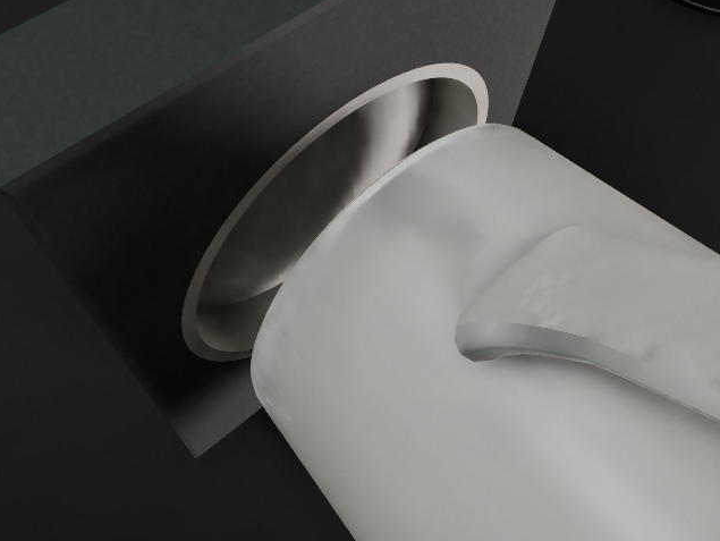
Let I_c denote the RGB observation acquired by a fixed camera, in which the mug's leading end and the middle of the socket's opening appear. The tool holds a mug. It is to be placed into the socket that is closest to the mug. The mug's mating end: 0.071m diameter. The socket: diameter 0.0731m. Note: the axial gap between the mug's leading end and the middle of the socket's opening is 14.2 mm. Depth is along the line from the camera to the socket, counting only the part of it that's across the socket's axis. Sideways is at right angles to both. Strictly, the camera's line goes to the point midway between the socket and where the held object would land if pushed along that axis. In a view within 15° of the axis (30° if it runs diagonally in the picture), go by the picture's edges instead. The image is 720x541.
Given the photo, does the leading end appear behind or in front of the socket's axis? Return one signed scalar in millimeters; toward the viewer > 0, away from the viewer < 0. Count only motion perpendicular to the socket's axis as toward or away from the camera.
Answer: 3.4
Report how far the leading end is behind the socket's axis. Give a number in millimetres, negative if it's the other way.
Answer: -3.4
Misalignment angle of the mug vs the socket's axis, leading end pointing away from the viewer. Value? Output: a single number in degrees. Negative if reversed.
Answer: 4
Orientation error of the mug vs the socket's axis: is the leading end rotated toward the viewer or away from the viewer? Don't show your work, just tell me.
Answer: away
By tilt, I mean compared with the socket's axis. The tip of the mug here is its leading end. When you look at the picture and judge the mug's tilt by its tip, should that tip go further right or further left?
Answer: The tip should go further right.
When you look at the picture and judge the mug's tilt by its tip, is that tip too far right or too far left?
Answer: The tip is too far left.
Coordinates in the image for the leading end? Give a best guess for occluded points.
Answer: [393, 269]
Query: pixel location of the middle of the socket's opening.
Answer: [347, 226]
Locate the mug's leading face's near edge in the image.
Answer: [335, 209]
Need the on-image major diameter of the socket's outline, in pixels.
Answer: 366 px
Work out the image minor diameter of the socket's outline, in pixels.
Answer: 140 px
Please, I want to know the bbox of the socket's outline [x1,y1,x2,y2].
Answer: [196, 78, 477, 351]
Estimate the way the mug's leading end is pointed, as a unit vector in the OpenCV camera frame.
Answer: [-0.62, -0.62, 0.48]
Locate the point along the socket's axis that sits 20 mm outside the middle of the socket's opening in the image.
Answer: [414, 296]
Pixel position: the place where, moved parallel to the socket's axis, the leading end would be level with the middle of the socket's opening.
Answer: [345, 220]
